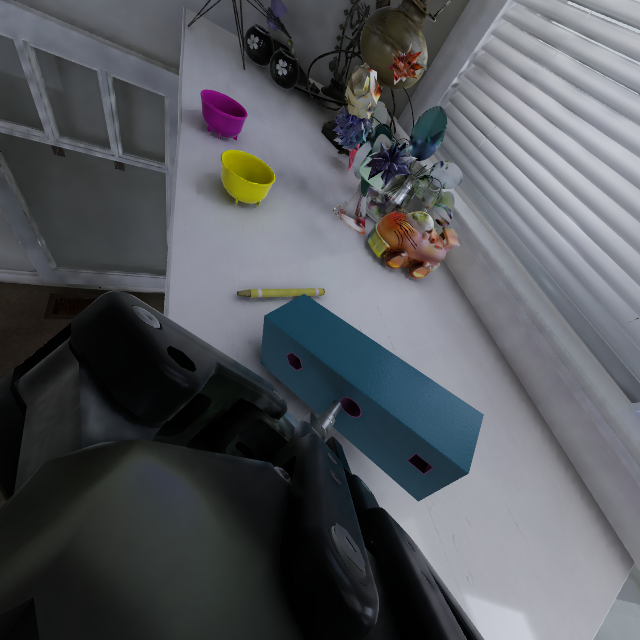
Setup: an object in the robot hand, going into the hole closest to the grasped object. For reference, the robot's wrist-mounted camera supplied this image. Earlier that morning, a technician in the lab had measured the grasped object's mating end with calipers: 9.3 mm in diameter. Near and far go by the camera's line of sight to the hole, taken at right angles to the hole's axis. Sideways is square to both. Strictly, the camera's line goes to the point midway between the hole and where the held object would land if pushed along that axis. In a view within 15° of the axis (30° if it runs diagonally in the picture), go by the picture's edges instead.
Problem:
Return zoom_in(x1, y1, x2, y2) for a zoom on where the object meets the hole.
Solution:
zoom_in(290, 360, 390, 460)
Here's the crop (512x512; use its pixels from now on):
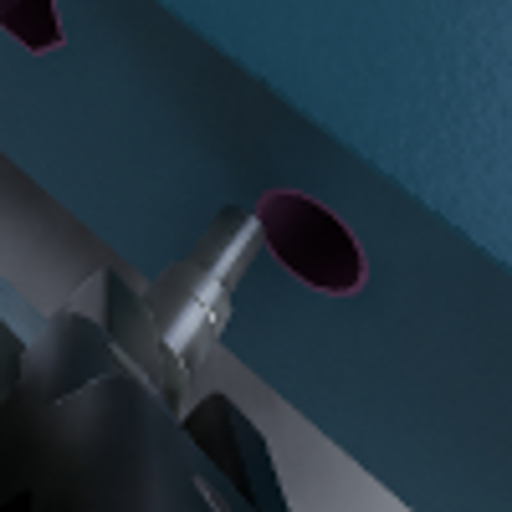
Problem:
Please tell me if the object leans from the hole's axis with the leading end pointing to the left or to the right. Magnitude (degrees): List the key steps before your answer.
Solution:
Leading end at (242, 225)
10 mm back along its center line: (201, 285)
If it were straight, that would be at (191, 284)
The difference has a component of 9.0 px to the right
At about 9.4 px/mm, that's 9.0 / 9.4 = 1.0 mm
Its rear end leans asin(1.0 / 10) = 6° that way, so its leading end points to the left
Final answer: Left, 6°
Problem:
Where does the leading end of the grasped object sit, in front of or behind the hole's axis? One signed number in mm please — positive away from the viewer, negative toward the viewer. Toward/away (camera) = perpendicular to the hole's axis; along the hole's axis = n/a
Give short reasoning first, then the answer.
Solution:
Leading end at (242, 225), hole at (309, 242)
Gap along the axis ≈ 5.9 mm
Pushed straight in, it lands at (270, 193)
Its miss has a component of 9.7 px toward the viewer
Scale that way ≈ 4.82 px/mm
Offset = 9.7 / 4.82 = 2.0 mm
Final answer: -2.0
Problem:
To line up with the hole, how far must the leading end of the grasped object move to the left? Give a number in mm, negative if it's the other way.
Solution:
-7.1
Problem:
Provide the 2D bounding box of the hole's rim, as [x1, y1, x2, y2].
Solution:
[261, 194, 360, 290]
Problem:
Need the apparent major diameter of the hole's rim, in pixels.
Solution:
122 px
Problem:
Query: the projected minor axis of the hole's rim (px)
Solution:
67 px
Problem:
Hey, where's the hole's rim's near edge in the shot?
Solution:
(332, 216)
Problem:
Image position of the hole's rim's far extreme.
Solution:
(288, 266)
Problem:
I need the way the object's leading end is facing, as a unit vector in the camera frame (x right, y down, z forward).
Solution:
[0.50, -0.41, 0.76]
